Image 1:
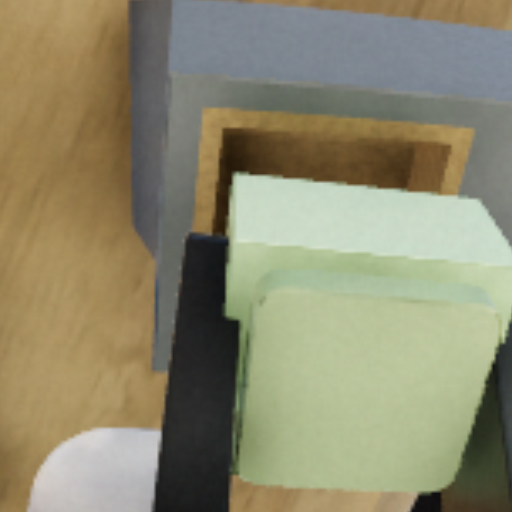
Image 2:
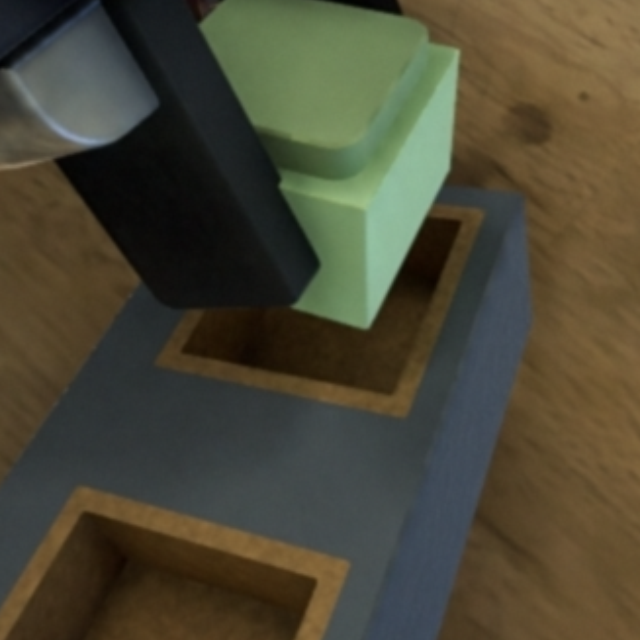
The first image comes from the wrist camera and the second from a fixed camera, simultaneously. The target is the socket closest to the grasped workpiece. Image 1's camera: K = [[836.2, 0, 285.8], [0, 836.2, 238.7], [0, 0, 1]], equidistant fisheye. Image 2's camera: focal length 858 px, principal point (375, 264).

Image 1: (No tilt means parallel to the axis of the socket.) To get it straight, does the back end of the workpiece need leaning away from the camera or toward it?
Away from the camera
